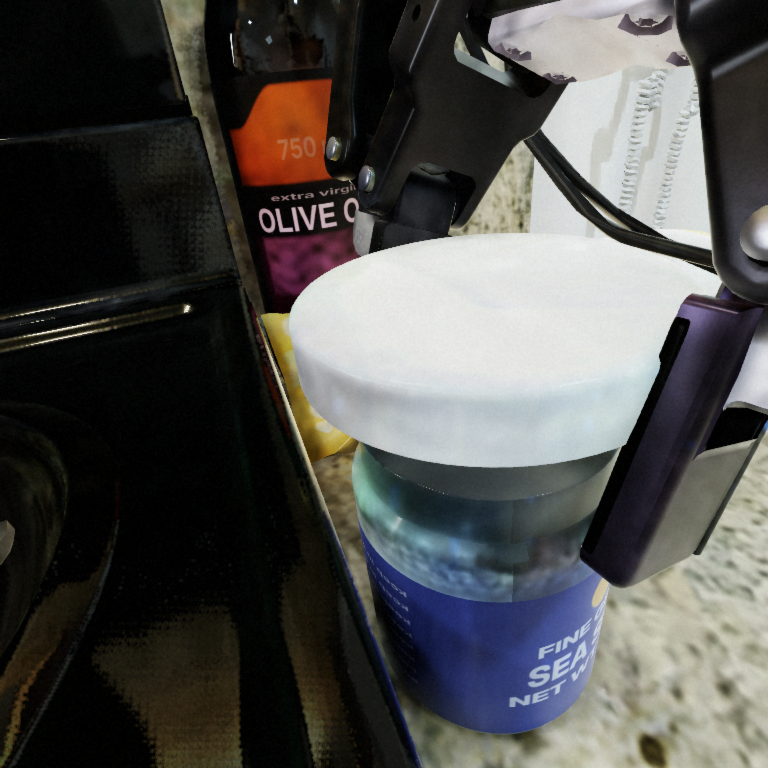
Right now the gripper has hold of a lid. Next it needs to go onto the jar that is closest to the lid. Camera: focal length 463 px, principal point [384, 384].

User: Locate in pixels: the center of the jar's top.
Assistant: [482, 403]

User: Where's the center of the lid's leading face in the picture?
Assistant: [481, 343]

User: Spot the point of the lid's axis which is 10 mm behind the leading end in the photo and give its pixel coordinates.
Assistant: [481, 290]

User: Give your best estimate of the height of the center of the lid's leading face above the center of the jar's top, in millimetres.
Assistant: 22.0

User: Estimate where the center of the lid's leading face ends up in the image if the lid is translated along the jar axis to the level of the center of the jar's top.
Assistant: [480, 439]

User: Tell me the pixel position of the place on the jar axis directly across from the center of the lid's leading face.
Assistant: [483, 314]

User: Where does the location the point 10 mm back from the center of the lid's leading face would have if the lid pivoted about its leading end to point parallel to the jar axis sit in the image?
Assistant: [482, 290]

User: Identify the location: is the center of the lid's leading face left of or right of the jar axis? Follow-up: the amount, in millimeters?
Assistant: 0.3 mm left

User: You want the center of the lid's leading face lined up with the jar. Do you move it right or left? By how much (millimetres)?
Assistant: 0.3 mm right

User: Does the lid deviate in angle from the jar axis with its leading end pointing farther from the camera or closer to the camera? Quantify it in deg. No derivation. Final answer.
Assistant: 1° farther

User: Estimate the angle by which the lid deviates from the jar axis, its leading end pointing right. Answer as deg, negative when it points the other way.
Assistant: 1

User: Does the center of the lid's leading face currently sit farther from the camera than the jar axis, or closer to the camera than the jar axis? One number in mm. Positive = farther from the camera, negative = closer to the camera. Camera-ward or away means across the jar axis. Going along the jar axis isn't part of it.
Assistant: -13.3

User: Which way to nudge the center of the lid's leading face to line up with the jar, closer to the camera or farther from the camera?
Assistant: Farther

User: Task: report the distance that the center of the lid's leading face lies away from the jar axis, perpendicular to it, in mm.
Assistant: 13.3
